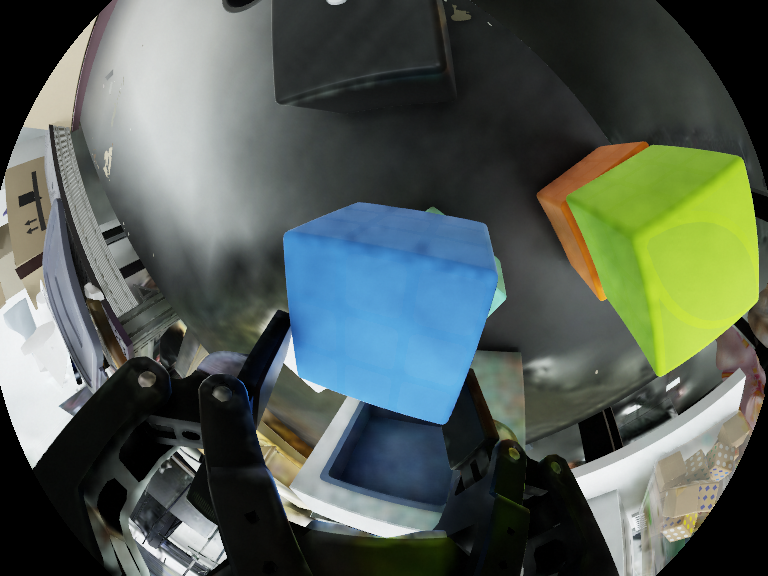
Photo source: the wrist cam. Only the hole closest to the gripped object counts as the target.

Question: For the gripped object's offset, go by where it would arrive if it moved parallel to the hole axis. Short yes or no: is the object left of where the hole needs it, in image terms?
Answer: No
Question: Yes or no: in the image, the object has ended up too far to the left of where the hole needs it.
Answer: No
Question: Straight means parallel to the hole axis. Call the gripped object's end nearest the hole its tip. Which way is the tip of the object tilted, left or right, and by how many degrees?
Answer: Left, 12 degrees
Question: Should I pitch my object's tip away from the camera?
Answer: No.
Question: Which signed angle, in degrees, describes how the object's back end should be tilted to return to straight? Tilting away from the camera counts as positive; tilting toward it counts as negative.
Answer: +5°
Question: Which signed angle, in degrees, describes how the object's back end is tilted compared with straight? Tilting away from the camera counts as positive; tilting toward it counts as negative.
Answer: -5°
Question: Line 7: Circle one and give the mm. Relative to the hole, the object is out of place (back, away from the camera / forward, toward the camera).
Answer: Back, away from the camera, 7.2 mm
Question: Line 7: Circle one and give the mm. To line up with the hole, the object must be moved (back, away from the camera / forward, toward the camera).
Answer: Forward, toward the camera, 7.2 mm
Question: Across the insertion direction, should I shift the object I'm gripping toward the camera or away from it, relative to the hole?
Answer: I should shift it toward the camera.
